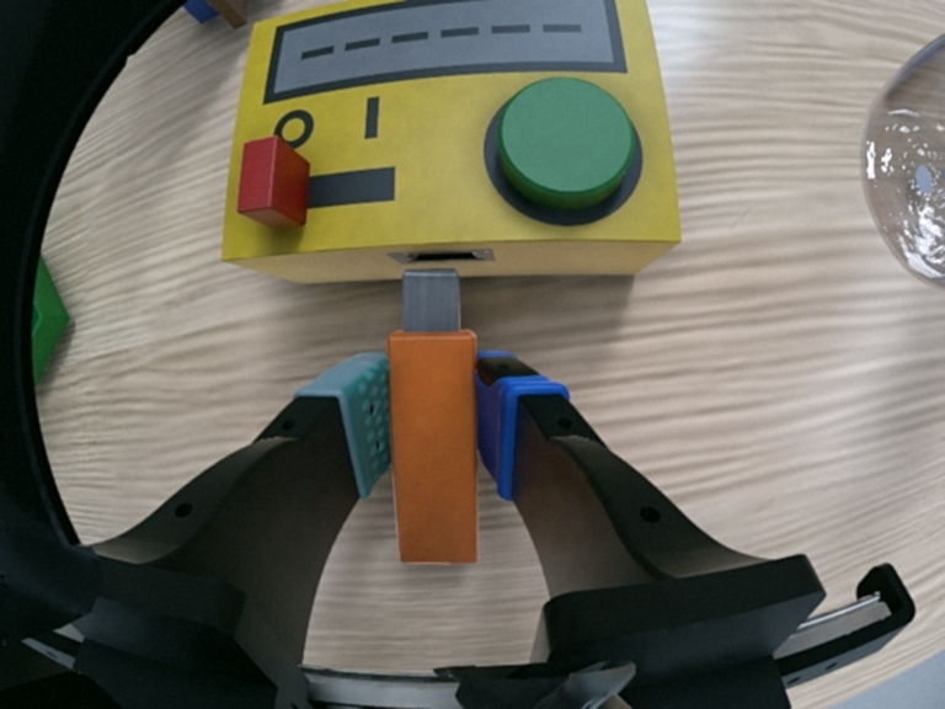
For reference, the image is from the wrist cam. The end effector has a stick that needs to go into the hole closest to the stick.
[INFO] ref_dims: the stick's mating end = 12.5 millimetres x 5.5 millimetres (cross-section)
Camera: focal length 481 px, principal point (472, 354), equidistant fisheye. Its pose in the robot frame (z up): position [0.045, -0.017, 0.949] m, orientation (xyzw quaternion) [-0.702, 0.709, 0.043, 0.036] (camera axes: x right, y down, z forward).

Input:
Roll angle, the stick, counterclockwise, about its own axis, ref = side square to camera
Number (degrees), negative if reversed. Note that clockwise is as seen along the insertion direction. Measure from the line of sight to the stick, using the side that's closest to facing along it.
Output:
5.6
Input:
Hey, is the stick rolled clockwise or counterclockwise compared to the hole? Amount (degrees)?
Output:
Clockwise, 5.6 degrees
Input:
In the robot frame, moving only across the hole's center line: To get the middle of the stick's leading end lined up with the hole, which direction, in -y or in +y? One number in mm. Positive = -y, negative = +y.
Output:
2.0
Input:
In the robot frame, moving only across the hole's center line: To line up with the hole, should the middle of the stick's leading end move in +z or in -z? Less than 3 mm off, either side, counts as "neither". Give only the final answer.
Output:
-z
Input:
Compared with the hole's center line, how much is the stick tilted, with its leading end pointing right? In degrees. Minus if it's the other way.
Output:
-0.6
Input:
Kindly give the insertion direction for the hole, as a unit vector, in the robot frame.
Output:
[1.00, 0.00, 0.00]
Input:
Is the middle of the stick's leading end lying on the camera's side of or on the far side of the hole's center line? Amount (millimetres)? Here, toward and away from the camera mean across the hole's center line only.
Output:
Camera's side, 3.8 mm
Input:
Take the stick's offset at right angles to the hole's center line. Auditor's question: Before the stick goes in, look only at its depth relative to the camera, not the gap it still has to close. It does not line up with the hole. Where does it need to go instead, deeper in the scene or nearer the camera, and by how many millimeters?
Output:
Deeper in the scene, 3.8 mm
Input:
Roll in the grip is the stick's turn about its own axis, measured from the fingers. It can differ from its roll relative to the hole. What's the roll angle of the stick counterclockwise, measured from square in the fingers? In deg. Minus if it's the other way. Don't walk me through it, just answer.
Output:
1.7
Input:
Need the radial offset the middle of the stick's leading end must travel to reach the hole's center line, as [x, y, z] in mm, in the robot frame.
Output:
[0.0, -2.0, -4.2]
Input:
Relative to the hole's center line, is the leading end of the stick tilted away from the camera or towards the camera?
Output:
Towards
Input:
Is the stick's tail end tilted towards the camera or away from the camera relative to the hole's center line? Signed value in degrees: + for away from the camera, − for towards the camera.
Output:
7.3
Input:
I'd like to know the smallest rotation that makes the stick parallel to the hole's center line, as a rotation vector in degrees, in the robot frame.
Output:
[0, 7, 1]
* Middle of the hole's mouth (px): (442, 256)
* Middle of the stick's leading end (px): (430, 269)
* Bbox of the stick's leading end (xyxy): [401, 268, 459, 270]
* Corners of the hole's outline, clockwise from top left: (408, 255), (472, 252), (475, 258), (416, 261)
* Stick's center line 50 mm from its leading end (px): (436, 480)
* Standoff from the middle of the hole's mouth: 3.6 mm
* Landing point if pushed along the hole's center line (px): (430, 253)
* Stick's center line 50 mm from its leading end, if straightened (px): (433, 489)
